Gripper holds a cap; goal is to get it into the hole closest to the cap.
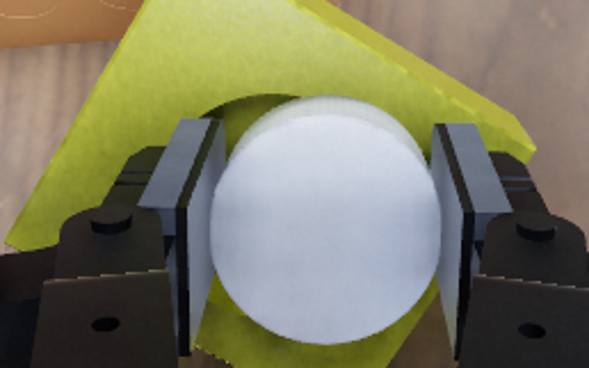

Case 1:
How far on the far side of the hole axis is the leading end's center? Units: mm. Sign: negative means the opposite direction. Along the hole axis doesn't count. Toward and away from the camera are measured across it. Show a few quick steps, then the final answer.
Leading end at (327, 198), hole at (273, 209)
Gap along the axis ≈ 4.0 mm
Pushed straight in, it lands at (326, 190)
Its miss has a component of 22.0 px towards the camera
Scale that way ≈ 5.3 px/mm
Offset = 22.0 / 5.3 = 4.2 mm
So: -4.2
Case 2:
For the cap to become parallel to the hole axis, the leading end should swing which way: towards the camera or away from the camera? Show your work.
Leading end at (327, 198)
10 mm back along its center line: (326, 215)
If it were straight, that would be at (327, 221)
The difference has a component of 5.9 px towards the camera
At about 5.76 px/mm, that's 5.9 / 5.76 = 1.0 mm
Its rear end leans asin(1.0 / 10) = 6° that way, so its leading end points away from the camera
So: towards
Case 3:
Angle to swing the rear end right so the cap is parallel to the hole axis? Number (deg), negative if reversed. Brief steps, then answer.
Leading end at (327, 198)
10 mm back along its center line: (326, 215)
If it were straight, that would be at (327, 221)
The difference has a component of 1.3 px left
At about 6.13 px/mm, that's 1.3 / 6.13 = 0.2 mm
Its rear end leans asin(0.2 / 10) = 1° that way, so its leading end points right
So: 1
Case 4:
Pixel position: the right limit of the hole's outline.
(392, 215)
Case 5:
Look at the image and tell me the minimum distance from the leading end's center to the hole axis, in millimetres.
10.1 mm
